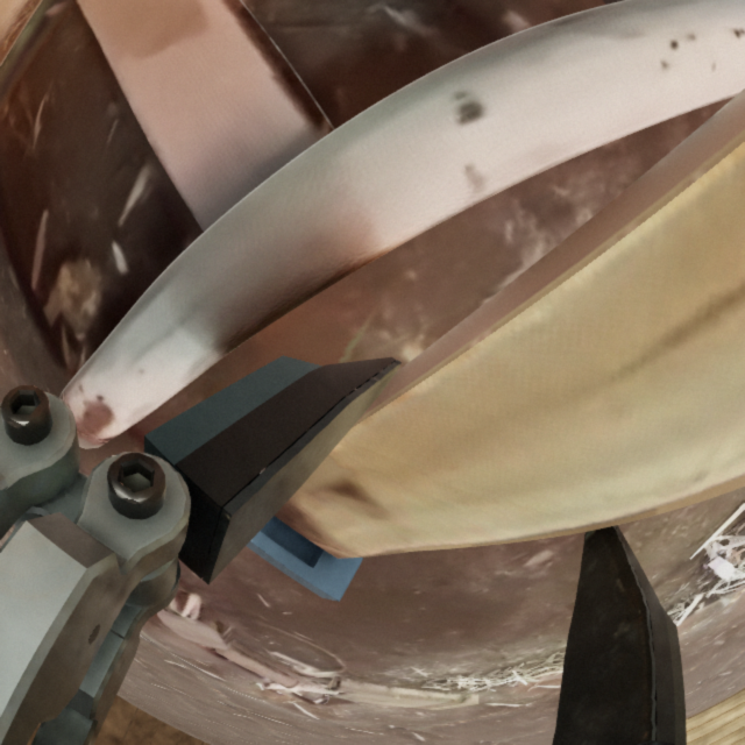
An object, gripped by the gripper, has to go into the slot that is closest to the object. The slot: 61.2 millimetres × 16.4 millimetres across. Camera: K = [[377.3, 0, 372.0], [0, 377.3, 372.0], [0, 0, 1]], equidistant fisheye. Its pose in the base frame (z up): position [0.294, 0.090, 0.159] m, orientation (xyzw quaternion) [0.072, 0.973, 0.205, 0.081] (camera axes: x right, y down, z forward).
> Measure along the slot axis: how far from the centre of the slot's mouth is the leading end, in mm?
5.6 mm
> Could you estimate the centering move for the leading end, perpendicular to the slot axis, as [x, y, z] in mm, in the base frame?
[8.8, -4.2, 8.4]
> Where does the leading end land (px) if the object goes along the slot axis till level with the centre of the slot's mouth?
(298, 522)
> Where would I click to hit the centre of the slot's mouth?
(277, 526)
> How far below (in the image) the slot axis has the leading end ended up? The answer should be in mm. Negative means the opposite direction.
-0.2
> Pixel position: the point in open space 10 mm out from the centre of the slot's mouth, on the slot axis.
(283, 525)
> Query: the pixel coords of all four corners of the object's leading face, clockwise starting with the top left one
(266, 480), (349, 539), (337, 559), (251, 500)
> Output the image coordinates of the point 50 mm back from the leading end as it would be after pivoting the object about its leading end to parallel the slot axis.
(342, 511)
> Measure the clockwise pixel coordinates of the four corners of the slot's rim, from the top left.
(243, 481), (327, 546), (313, 568), (225, 504)
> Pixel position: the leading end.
(301, 521)
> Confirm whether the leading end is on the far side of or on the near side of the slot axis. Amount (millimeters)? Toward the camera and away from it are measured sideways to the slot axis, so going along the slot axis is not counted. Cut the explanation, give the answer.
Far side, 12.9 mm
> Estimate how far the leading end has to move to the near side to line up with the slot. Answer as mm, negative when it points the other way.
12.9
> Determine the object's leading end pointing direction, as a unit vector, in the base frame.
[0.64, 0.60, -0.47]
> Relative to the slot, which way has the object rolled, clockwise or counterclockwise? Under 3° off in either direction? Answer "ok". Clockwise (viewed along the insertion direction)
ok
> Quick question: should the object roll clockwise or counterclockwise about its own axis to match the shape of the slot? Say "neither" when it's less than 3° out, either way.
neither
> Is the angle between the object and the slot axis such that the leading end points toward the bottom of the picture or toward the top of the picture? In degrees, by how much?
0°
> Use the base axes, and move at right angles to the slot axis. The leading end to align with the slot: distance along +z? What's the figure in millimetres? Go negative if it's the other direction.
8.4
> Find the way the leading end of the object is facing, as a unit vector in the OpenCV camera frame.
[-0.46, 0.42, 0.78]
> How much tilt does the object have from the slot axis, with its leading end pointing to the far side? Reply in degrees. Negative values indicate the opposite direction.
4
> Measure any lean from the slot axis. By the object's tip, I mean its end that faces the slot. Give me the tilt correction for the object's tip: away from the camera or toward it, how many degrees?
Toward the camera, 4°
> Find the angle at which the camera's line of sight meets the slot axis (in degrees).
18°
